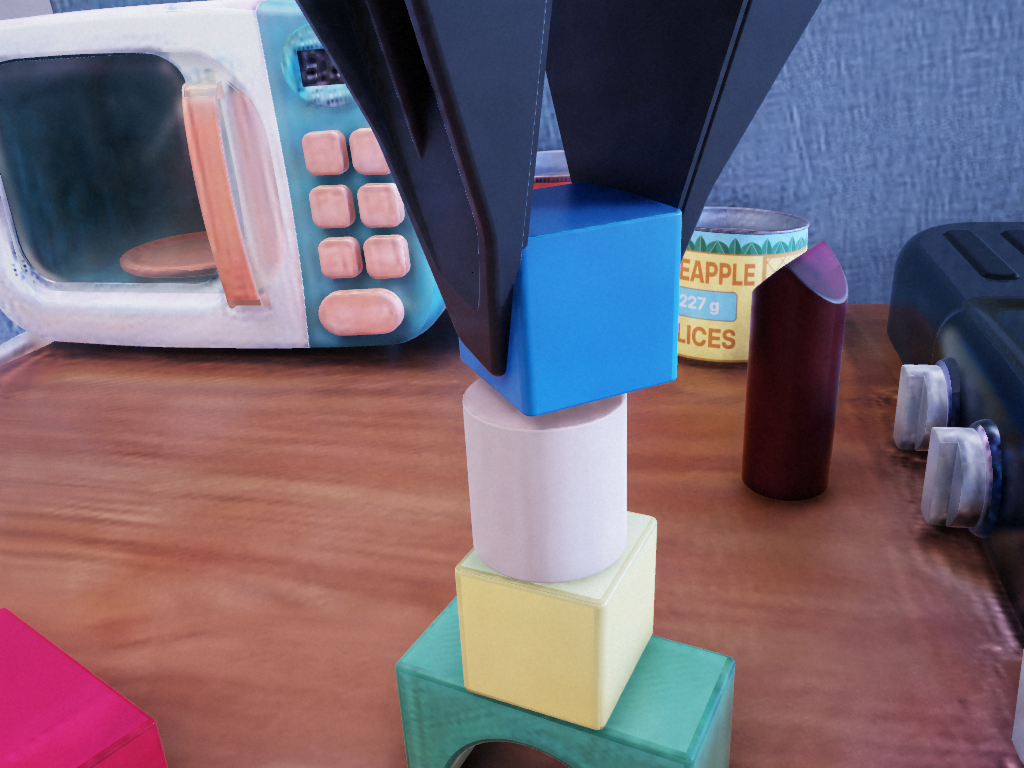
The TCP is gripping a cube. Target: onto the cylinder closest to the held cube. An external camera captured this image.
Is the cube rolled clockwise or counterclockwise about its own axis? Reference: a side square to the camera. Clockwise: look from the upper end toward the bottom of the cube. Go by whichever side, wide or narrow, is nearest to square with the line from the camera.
counterclockwise

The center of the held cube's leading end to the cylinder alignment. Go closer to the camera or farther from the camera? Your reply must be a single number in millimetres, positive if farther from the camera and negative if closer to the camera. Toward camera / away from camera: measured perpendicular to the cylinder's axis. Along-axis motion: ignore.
-3

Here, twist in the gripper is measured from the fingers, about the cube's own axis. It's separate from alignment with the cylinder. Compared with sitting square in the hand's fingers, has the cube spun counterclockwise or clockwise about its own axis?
clockwise

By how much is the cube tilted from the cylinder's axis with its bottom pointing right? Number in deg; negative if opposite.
0
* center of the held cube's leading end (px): (565, 369)
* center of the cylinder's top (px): (544, 393)
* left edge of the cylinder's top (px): (461, 395)
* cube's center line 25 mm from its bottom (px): (561, 229)
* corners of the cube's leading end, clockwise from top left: (457, 358), (596, 328), (681, 380), (526, 419)
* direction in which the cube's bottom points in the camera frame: [0.05, 0.91, 0.41]
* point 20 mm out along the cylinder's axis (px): (540, 282)
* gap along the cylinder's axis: 3 mm
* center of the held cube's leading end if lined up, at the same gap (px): (543, 377)
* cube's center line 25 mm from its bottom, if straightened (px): (561, 229)
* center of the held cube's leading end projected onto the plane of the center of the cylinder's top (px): (565, 384)
